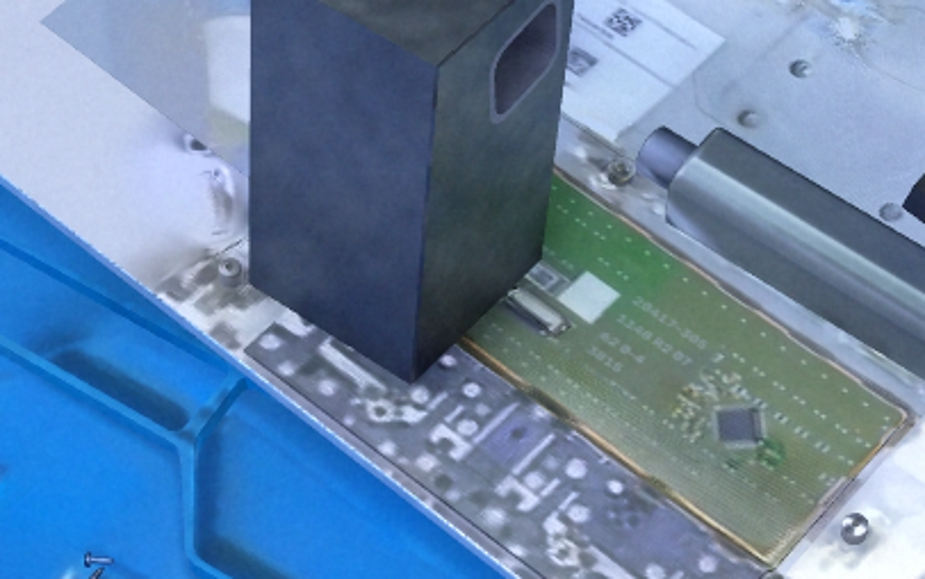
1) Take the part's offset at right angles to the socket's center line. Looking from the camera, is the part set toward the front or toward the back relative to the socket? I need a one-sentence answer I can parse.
It is set toward the back.
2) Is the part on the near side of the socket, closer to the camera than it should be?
No
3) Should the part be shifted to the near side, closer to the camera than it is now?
Yes
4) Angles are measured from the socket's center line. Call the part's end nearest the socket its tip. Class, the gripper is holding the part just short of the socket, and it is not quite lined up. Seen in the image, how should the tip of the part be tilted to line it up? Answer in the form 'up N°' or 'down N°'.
down 2°
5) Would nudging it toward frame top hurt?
No
